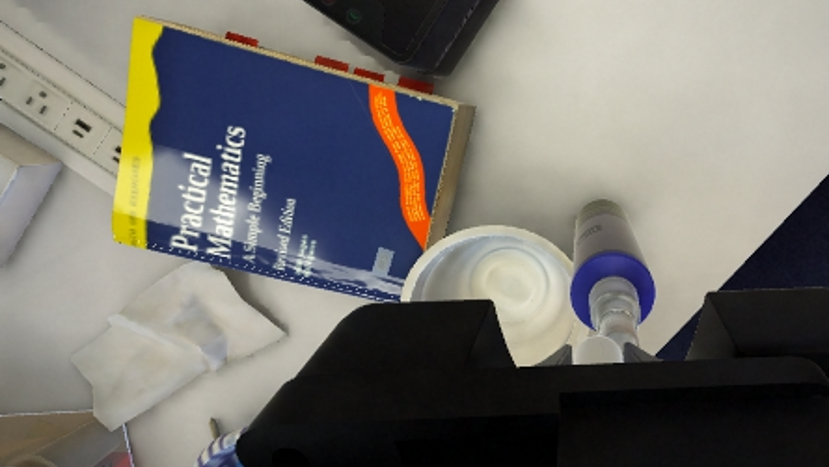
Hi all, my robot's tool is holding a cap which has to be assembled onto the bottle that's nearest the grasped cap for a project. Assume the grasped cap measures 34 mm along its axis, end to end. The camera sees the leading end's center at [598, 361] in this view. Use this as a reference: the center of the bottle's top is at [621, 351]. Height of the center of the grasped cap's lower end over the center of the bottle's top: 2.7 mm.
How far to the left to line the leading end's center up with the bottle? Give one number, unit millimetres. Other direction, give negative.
-11

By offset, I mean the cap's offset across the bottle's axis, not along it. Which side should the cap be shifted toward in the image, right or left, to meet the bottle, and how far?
Right, 11 mm

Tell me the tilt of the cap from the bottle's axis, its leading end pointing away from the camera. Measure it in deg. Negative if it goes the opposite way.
15

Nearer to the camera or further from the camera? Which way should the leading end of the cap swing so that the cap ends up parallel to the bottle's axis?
Nearer

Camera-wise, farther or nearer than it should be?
Farther

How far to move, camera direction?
2 mm toward the camera.

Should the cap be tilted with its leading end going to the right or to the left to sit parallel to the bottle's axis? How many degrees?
0°
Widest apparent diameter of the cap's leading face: 53 px
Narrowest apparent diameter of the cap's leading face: 50 px
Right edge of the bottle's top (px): [640, 348]
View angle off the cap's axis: 22°
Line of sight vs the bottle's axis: 36°
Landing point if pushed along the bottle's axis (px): [598, 357]
